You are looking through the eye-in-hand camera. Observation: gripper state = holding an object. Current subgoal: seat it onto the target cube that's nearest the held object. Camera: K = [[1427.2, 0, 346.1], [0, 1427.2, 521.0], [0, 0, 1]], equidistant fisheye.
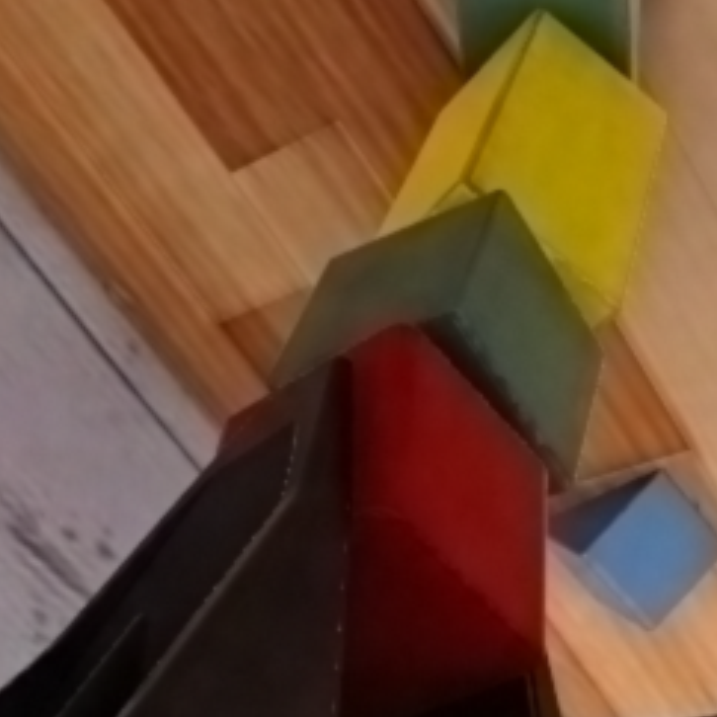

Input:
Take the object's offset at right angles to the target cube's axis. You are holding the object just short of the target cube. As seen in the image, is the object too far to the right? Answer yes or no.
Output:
No
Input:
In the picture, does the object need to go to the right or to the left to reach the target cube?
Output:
It needs to go to the right.
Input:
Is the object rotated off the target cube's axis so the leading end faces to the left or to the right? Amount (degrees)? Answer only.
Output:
Left, 10.4 deg
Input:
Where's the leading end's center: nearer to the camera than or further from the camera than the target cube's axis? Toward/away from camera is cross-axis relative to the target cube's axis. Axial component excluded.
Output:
Nearer
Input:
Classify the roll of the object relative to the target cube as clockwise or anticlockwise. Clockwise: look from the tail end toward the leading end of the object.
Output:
Anticlockwise
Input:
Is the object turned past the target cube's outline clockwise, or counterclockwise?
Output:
counterclockwise
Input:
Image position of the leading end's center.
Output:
[384, 447]
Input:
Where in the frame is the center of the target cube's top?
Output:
[417, 438]
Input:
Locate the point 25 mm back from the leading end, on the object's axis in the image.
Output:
[365, 607]
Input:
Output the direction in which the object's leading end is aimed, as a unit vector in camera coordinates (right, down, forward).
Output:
[0.10, -0.72, 0.69]
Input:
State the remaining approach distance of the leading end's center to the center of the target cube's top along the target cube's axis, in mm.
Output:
5 mm
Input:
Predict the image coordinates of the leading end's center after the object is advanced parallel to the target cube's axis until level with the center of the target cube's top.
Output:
[395, 421]
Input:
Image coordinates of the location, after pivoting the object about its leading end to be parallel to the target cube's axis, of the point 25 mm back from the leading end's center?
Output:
[324, 596]
